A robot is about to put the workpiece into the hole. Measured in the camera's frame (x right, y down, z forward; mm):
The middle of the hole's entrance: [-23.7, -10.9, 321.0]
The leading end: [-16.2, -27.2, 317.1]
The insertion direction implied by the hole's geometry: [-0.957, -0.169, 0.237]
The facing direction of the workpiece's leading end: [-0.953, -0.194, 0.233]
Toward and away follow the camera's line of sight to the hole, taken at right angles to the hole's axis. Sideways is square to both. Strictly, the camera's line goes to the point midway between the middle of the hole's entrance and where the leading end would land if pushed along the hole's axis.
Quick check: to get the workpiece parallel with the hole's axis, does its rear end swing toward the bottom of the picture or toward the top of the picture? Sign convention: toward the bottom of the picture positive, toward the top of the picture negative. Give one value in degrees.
-1.5
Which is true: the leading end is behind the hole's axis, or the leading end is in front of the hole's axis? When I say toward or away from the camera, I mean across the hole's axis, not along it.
in front
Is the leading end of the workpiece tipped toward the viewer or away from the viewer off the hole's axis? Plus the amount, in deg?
toward, 0.2 deg
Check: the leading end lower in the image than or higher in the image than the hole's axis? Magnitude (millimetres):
higher, 17.5 mm
